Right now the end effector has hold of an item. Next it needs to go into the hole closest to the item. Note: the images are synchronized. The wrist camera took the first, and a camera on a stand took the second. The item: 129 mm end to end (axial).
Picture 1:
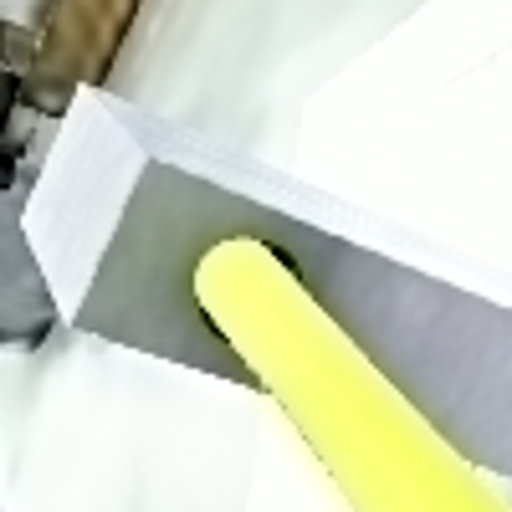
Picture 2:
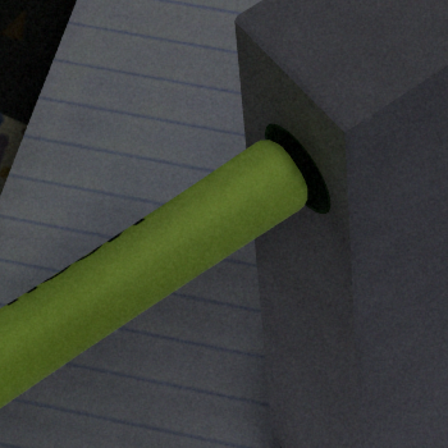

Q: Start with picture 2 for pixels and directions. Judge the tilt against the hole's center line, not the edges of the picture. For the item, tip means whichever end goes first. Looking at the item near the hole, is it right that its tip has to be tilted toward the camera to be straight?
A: No

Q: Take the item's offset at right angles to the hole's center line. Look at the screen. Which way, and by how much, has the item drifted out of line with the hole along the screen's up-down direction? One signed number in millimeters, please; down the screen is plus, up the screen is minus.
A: -1 mm

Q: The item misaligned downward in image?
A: No

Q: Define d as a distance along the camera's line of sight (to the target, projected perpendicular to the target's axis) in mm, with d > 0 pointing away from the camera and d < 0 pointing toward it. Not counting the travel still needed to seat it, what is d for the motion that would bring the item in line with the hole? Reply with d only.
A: 6

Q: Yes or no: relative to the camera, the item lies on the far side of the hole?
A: No

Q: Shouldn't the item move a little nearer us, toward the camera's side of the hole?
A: No
